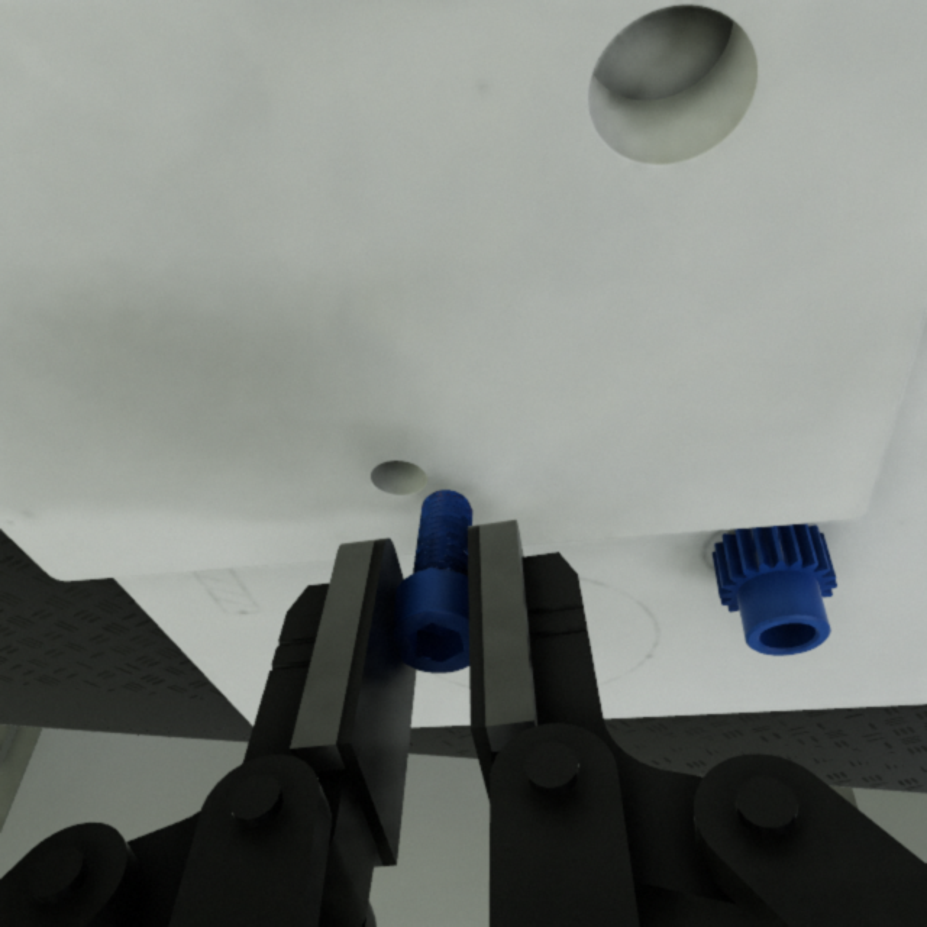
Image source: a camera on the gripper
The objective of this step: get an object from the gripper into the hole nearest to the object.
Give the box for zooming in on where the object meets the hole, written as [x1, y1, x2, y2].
[270, 370, 620, 720]
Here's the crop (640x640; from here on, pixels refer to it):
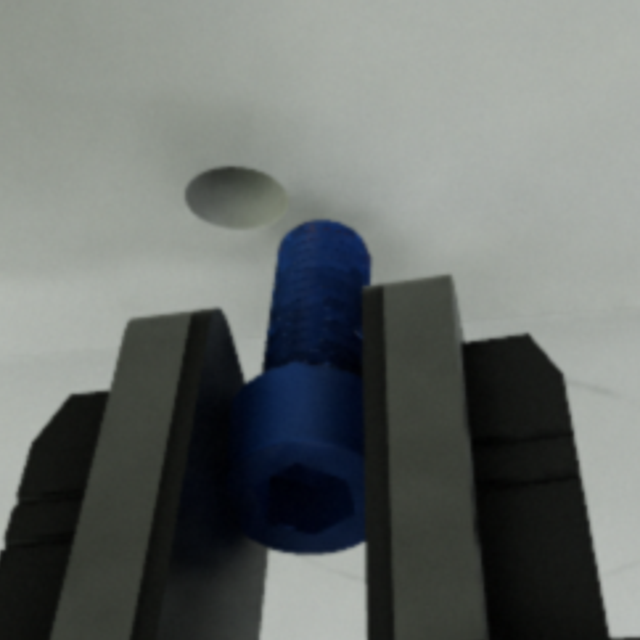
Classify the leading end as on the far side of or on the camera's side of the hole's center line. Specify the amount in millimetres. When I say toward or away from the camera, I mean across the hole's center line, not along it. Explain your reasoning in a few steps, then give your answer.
Leading end at (324, 256), hole at (236, 200)
Gap along the axis ≈ 4.9 mm
Pushed straight in, it lands at (326, 212)
Its miss has a component of 5.2 px away from the camera
Scale that way ≈ 6.81 px/mm
Offset = 5.2 / 6.81 = 0.8 mm
=> far side, 0.8 mm
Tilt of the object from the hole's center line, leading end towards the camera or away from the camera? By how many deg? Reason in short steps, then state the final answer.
If it were straight, the object would be seen about 54° from end-on
It's seen about 41° from end-on
Its rear end leans 54 - 41 = 13° towards the camera, so its leading end points away from the camera
=> away, 13°
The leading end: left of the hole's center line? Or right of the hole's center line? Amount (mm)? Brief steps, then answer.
Leading end at (324, 256), hole at (236, 200)
Gap along the axis ≈ 4.9 mm
Pushed straight in, it lands at (326, 212)
Its miss has a component of 90.9 px right
Scale that way ≈ 11.2 px/mm
Offset = 90.9 / 11.2 = 8.1 mm
=> right, 8.1 mm
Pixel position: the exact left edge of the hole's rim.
(185, 196)
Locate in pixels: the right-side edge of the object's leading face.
(372, 260)
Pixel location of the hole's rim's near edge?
(237, 168)
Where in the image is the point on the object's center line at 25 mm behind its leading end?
(310, 473)
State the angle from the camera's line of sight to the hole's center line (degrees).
52°
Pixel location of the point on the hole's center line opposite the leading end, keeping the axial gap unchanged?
(232, 244)
